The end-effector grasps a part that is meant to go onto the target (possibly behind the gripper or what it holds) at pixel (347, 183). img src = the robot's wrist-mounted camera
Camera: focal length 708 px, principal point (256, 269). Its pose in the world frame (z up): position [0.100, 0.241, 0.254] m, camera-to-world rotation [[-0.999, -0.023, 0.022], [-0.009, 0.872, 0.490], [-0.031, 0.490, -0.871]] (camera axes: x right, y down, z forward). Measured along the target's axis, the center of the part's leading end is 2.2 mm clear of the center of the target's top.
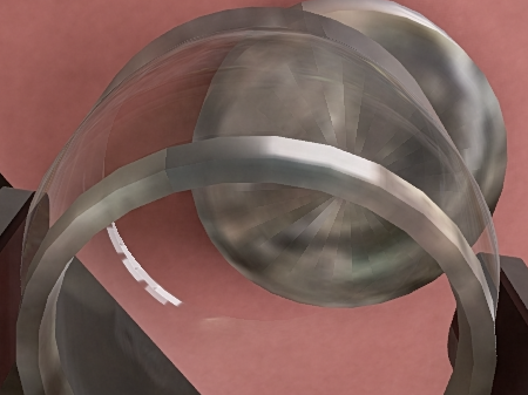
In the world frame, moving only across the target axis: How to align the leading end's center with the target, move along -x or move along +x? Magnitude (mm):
-x, 18.0 mm

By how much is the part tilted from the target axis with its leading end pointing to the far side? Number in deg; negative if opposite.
-1

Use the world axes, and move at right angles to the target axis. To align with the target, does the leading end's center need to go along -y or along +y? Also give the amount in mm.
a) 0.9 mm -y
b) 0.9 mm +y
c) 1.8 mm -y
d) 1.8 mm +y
a

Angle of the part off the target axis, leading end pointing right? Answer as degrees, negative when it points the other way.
0

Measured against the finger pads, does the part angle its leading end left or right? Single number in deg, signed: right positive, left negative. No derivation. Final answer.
1

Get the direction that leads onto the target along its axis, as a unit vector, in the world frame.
[0.00, 0.00, -1.00]

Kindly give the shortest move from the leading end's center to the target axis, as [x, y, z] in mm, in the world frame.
[-18.0, -0.9, 0.0]

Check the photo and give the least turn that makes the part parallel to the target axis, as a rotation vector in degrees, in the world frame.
[1, 0, 0]
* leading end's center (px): (263, 190)
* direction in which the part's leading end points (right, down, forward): [0.03, -0.51, 0.86]
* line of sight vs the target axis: 23°
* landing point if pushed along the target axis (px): (263, 185)
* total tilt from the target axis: 1°
